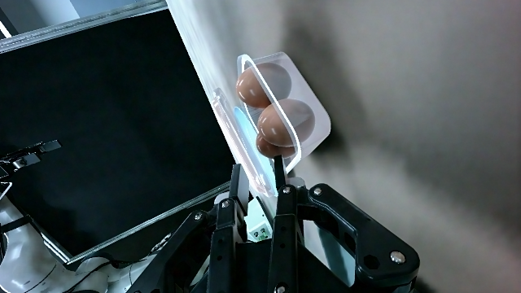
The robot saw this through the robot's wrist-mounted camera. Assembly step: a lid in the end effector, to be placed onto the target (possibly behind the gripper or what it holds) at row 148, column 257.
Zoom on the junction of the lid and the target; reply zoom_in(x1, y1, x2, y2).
zoom_in(160, 60, 350, 250)
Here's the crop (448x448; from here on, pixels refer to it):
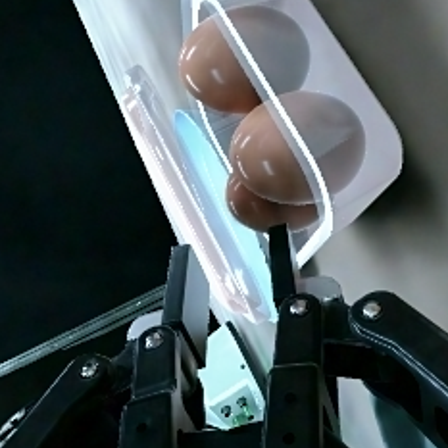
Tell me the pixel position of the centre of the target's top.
[229, 207]
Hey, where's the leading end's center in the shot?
[200, 201]
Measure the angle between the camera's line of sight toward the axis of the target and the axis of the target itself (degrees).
79
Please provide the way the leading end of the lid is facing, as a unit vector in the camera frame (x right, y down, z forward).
[0.88, -0.46, 0.15]
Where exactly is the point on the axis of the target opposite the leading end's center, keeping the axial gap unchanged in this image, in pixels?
[208, 217]
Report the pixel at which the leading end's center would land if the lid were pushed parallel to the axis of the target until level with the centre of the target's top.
[221, 191]
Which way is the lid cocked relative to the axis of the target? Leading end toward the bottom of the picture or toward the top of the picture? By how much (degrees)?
3 degrees up
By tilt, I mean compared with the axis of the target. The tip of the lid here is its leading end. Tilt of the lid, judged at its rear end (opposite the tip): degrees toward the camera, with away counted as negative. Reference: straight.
-3°
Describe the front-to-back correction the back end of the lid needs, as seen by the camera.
Leaning toward the camera
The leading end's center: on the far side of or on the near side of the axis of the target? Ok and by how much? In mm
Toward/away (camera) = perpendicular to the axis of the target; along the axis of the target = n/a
Can't tell exactly from this view: somewhere between 14.0 mm to the near side and 5.0 mm to the far side. A closer look or another angle would help.
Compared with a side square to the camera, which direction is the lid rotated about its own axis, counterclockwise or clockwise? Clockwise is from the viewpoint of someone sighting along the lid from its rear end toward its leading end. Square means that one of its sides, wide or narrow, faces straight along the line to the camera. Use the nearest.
counterclockwise
